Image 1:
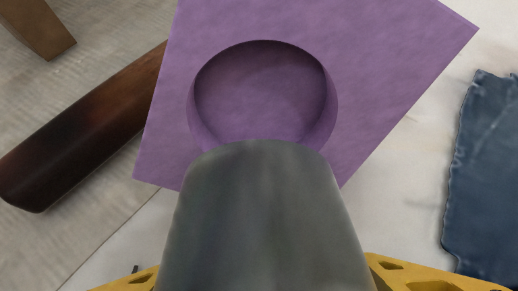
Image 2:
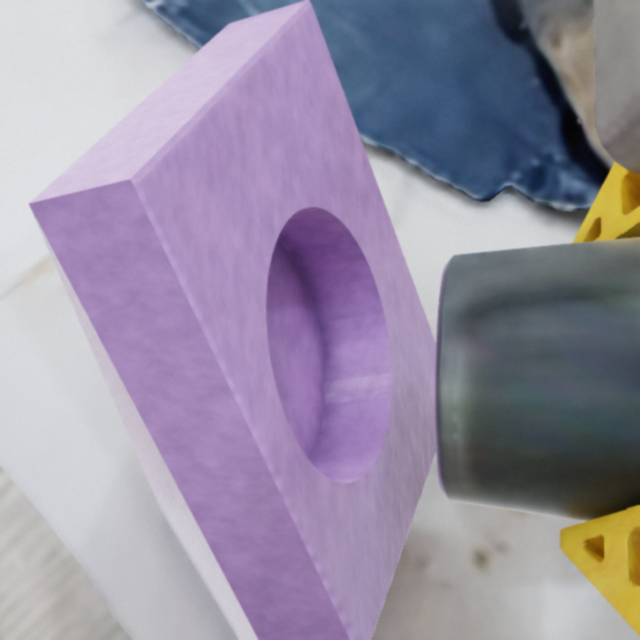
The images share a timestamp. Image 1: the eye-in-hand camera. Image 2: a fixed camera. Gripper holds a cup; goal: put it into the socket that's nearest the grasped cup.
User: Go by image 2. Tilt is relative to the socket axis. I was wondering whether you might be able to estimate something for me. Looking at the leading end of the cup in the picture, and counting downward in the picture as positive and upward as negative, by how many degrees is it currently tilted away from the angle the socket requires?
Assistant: -9°

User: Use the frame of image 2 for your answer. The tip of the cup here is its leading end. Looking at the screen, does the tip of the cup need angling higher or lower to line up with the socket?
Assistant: Lower

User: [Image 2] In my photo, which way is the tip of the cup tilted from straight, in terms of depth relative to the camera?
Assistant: Toward the camera

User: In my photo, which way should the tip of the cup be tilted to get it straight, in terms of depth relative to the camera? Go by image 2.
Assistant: Away from the camera

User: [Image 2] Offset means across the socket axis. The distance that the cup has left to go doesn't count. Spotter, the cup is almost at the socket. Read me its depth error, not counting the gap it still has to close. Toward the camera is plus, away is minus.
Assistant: -11.4 mm

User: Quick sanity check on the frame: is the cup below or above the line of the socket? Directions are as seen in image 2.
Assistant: Below

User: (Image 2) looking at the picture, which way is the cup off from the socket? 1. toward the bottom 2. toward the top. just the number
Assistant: 1
